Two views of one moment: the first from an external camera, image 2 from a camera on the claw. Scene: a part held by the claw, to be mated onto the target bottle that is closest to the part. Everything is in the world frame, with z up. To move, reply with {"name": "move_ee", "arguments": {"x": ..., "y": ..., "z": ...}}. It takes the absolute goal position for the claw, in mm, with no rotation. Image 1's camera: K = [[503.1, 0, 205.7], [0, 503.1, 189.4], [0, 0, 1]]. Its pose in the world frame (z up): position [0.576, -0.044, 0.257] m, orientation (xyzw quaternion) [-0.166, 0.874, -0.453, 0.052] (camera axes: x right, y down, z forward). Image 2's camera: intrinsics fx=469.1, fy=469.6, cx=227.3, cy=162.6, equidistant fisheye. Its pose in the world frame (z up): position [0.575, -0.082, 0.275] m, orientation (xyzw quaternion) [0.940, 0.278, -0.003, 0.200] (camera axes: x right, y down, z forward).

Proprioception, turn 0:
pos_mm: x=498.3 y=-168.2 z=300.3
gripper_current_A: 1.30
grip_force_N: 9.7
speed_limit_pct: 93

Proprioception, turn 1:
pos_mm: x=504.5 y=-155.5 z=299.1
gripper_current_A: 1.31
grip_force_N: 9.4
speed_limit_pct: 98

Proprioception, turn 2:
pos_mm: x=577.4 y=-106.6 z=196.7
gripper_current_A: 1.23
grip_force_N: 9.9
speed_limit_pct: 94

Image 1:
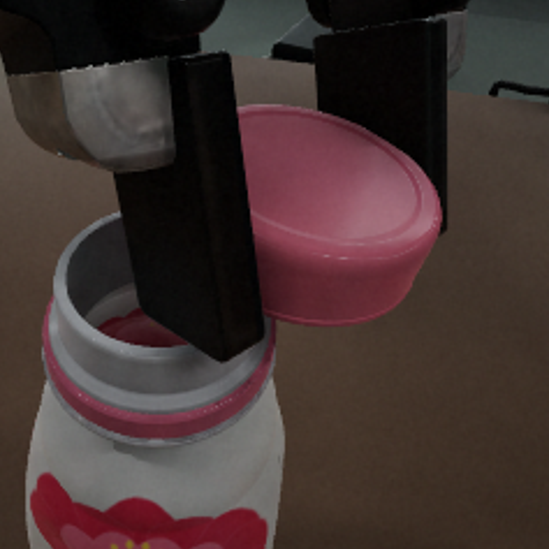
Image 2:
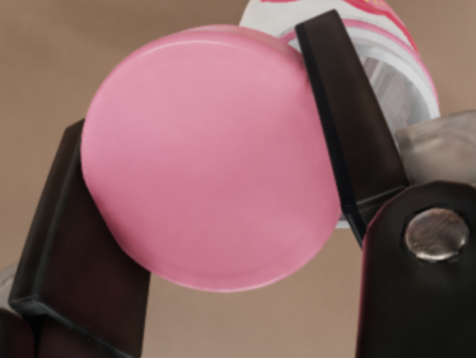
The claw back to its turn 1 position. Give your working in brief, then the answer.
Now at x=577.4 y=-106.6 z=196.7
Move by x=-72.9 y=-48.9 z=102.4
x: 577.4 - 72.9 = 504.5
y: -106.6 - 48.9 = -155.5
z: 196.7 + 102.4 = 299.1
So: {"name": "move_ee", "arguments": {"x": 504.5, "y": -155.5, "z": 299.1}}

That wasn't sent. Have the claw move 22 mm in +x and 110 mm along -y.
{"name": "move_ee", "arguments": {"x": 599.4, "y": -216.6, "z": 196.7}}

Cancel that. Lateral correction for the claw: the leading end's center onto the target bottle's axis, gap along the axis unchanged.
{"name": "move_ee", "arguments": {"x": 595.4, "y": -95.5, "z": 196.7}}
